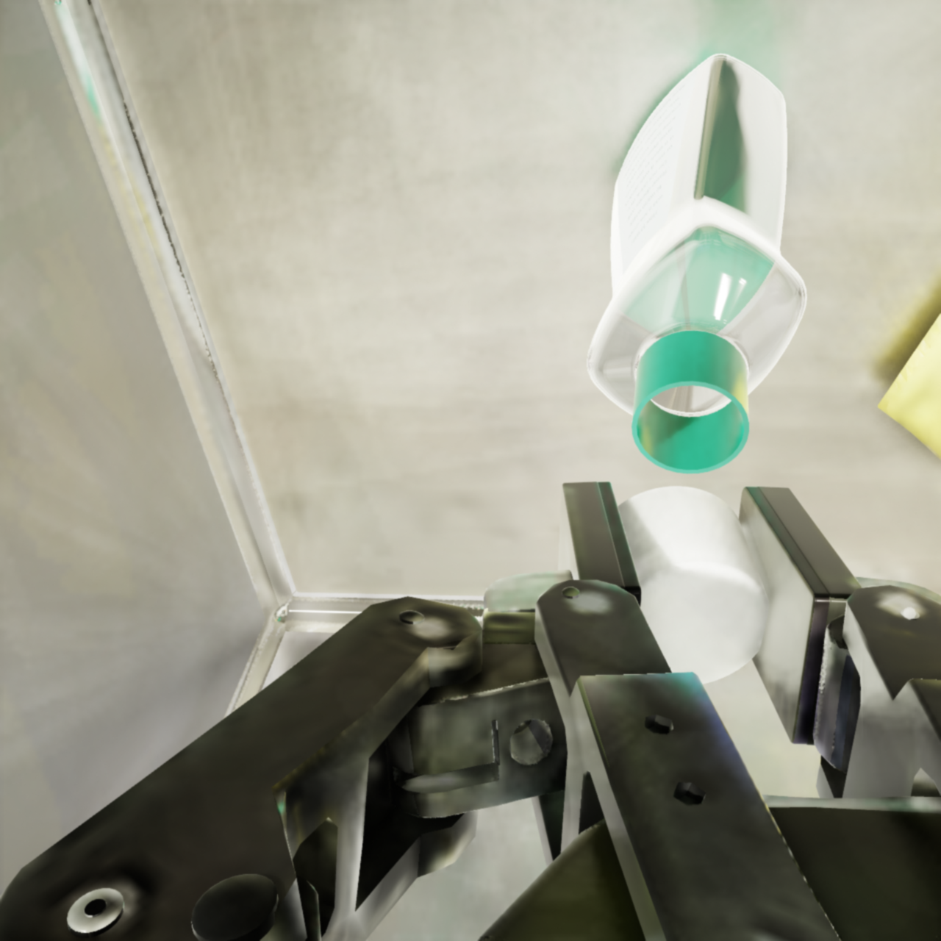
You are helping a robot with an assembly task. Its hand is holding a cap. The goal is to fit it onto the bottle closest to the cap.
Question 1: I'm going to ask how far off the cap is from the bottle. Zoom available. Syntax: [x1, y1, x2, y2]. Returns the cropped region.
[470, 270, 910, 710]
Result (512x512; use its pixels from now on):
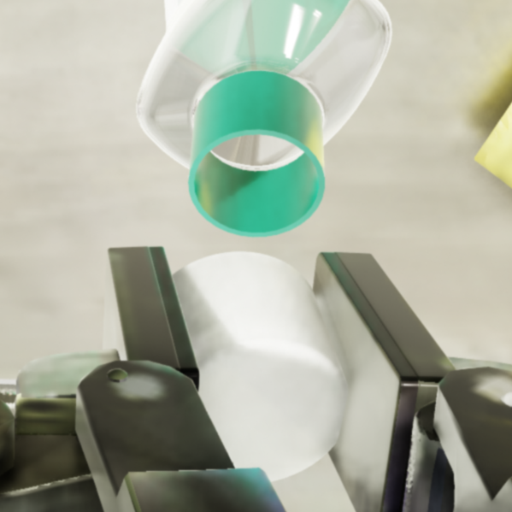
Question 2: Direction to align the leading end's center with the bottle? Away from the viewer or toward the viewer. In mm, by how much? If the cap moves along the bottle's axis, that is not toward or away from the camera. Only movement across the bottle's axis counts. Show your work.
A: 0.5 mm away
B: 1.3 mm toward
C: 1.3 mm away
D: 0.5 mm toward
Leading end at (230, 323), bottle at (255, 185)
Gap along the axis ≈ 32.1 mm
Pushed straight on, it lands at (236, 177)
Its miss has a component of 6.9 px toward the viewer
Scale that way ≈ 5.36 px/mm
Offset = 6.9 / 5.36 = 1.3 mm
Answer: C
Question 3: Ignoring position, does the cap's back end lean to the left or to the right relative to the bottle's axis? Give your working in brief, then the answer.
Leading end at (230, 323)
10 mm back along its center line: (243, 371)
If it were straight, that would be at (227, 377)
The difference has a component of 15.8 px to the right
At about 8.16 px/mm, that's 15.8 / 8.16 = 1.9 mm
Its back end leans asin(1.9 / 10) = 11° that way, so its leading end points to the left
Answer: Right
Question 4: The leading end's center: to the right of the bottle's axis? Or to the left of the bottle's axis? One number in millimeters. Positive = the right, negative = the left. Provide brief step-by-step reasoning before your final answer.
Leading end at (230, 323), bottle at (255, 185)
Gap along the axis ≈ 32.1 mm
Pushed straight on, it lands at (236, 177)
Its miss has a component of 19.3 px to the left
Scale that way ≈ 6.78 px/mm
Offset = 19.3 / 6.78 = 2.8 mm
Answer: -2.8
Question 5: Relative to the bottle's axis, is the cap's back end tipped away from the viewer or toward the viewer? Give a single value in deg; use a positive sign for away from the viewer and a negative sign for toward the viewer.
-6
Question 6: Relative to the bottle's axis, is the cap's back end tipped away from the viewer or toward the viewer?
Toward
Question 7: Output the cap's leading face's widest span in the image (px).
177 px
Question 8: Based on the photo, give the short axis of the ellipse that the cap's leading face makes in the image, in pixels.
137 px
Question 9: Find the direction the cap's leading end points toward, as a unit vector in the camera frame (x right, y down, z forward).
[-0.02, -0.54, 0.84]
